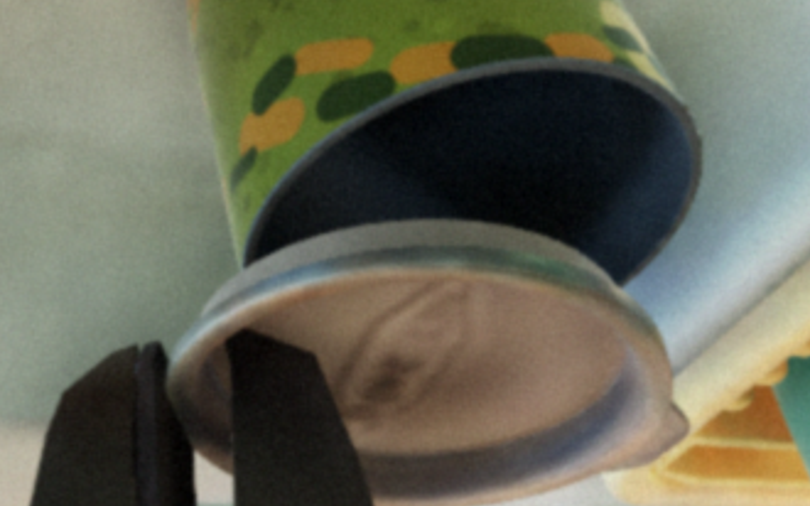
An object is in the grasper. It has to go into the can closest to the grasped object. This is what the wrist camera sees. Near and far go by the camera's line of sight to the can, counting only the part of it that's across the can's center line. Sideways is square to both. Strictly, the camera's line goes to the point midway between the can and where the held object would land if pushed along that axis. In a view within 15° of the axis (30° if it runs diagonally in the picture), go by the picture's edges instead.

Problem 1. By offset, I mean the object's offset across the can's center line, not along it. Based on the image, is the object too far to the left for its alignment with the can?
Yes

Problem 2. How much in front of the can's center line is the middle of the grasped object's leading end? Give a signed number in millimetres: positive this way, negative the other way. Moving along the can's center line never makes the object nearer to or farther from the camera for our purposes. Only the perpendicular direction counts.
-5.6

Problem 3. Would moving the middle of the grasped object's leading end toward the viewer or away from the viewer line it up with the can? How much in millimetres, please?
5.6 mm toward
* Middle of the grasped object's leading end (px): (410, 352)
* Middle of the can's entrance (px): (470, 241)
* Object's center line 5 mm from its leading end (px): (412, 384)
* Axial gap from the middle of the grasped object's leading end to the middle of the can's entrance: 10.4 mm
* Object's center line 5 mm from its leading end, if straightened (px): (420, 383)
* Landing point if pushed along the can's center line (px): (390, 292)
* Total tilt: 11 deg
